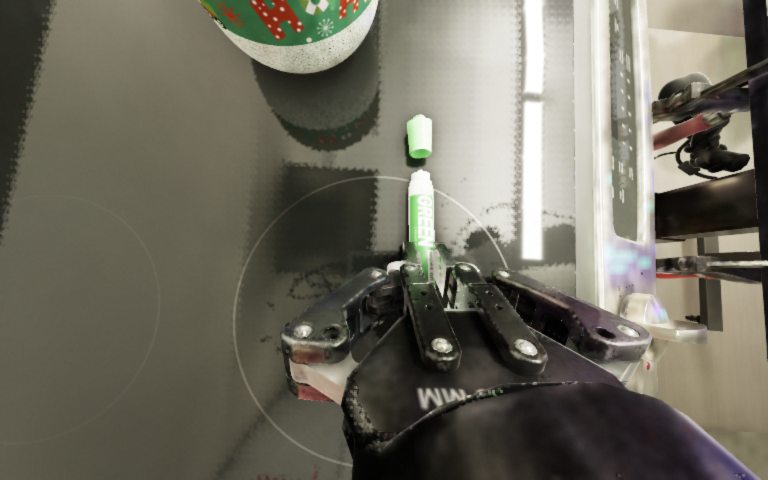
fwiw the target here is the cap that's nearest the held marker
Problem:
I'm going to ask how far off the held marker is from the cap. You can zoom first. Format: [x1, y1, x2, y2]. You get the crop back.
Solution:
[350, 140, 460, 250]
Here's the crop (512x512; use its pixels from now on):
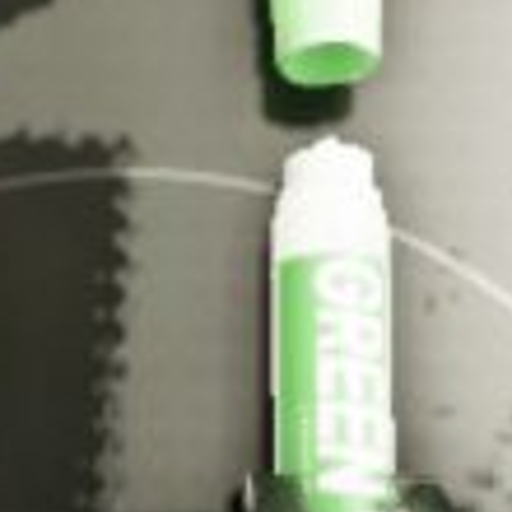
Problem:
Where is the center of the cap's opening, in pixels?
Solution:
[327, 64]
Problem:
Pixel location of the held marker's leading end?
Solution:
[327, 139]
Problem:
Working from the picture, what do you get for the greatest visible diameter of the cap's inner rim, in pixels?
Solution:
92 px
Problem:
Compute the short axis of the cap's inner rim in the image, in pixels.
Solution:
40 px
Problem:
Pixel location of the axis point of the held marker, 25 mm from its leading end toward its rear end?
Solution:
[330, 292]
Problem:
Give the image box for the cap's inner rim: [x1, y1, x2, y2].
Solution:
[282, 43, 373, 83]
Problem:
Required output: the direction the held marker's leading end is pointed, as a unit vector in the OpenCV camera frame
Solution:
[0.00, -0.99, 0.11]
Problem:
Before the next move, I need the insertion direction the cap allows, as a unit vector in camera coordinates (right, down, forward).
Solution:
[-0.02, -1.00, 0.10]
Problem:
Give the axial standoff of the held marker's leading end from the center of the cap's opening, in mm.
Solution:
11.5 mm
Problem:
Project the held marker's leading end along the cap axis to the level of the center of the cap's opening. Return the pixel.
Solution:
[325, 70]
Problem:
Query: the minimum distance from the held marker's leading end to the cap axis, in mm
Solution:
2.1 mm
